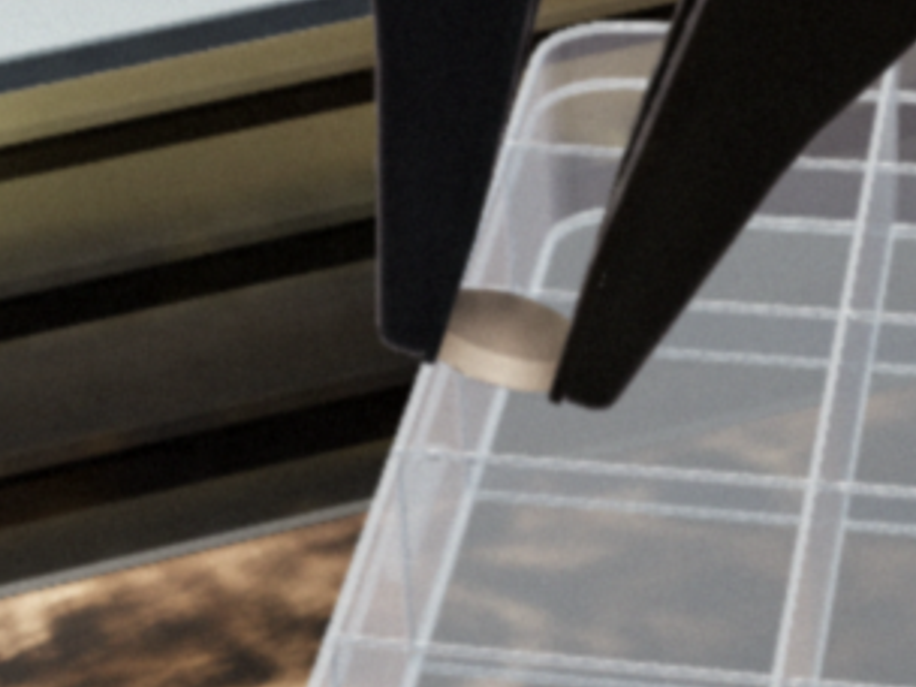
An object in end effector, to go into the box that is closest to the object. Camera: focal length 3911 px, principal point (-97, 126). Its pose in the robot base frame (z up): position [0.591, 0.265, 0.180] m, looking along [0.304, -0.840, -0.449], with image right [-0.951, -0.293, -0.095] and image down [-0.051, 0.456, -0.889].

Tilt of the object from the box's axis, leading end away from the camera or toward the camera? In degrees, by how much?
toward, 7 deg
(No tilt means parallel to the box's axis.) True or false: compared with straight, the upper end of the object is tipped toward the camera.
False
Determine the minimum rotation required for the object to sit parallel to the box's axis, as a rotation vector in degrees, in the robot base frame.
[-9, 15, 0]
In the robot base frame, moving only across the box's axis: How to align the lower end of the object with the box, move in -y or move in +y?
-y
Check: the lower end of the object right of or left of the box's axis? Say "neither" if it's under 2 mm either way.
left
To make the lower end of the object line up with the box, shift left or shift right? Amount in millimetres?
right, 9.7 mm
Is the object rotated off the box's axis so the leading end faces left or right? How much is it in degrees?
left, 16 deg
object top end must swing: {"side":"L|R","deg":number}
{"side":"L","deg":16}
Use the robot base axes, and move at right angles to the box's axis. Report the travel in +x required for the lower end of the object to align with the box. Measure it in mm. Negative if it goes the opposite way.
-9.4
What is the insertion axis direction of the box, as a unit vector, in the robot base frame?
[0.00, 0.00, -1.00]
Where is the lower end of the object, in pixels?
(496, 366)
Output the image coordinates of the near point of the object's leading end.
(498, 399)
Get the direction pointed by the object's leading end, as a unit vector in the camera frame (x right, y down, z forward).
[-0.20, 0.91, 0.37]
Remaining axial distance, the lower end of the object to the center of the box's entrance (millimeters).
2.2 mm
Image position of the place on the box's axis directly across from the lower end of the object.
(624, 357)
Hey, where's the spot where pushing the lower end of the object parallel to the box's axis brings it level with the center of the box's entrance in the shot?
(497, 391)
